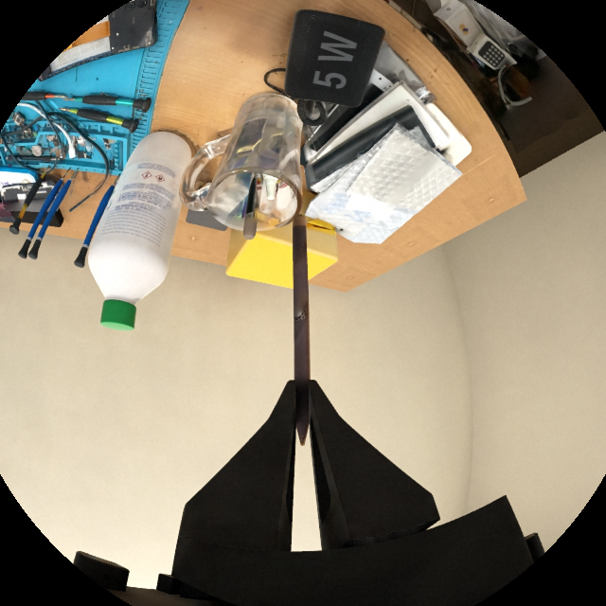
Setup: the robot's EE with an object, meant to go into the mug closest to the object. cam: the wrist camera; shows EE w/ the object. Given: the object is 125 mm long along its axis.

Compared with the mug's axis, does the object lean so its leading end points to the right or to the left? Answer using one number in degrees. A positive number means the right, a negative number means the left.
0
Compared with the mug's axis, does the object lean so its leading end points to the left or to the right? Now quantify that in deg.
0°
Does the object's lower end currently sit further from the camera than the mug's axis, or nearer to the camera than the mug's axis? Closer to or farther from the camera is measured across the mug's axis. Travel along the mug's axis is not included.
Nearer
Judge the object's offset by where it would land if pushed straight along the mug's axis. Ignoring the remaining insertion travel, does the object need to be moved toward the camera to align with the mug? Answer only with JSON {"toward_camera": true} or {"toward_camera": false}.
{"toward_camera": false}
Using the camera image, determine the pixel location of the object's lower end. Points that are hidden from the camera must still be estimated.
(299, 216)
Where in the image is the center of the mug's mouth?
(253, 205)
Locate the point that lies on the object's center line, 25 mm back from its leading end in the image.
(299, 252)
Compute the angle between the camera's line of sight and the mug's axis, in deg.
48
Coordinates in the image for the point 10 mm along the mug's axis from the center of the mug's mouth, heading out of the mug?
(252, 215)
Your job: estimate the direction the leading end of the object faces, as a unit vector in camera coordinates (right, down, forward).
[-0.02, -0.95, 0.31]
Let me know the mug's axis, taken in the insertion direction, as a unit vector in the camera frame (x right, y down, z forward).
[-0.03, -0.94, 0.33]
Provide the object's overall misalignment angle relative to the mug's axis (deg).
1
